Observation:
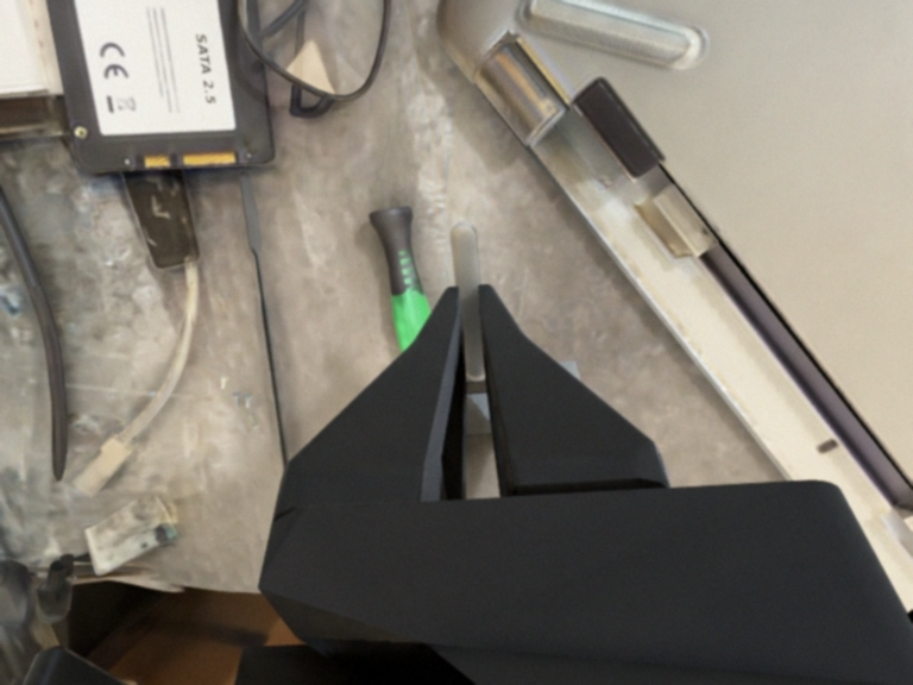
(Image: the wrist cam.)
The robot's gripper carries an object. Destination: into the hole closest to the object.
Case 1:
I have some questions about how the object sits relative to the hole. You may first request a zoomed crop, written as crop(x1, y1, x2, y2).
crop(410, 280, 580, 450)
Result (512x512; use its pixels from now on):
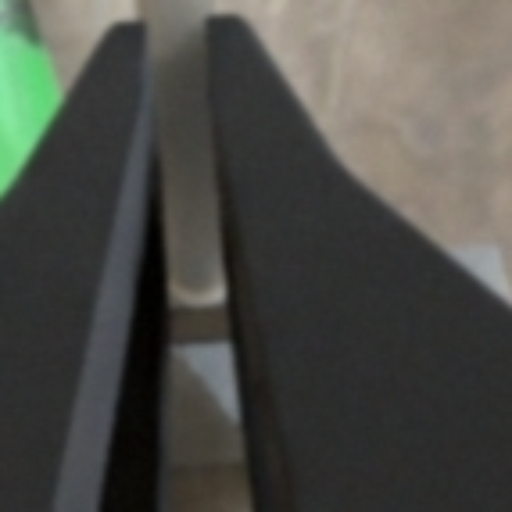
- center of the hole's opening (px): [206, 324]
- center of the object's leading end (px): [202, 305]
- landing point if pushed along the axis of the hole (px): [206, 339]
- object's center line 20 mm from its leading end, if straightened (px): [180, 123]
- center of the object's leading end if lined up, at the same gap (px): [202, 290]
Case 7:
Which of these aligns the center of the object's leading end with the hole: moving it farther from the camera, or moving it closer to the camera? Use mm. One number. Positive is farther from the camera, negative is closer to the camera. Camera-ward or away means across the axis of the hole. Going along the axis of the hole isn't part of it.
2.2
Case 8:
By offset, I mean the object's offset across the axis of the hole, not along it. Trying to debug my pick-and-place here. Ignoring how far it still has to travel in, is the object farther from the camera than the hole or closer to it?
Closer
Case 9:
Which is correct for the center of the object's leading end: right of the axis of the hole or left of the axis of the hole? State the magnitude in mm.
0.2 mm left
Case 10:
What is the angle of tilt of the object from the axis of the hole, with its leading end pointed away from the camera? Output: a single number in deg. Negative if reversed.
1
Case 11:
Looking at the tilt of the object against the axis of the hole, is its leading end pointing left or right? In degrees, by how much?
1 deg left
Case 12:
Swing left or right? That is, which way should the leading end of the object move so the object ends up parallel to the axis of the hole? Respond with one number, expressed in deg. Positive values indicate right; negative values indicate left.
1
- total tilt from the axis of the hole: 1 deg
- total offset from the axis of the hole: 2.2 mm
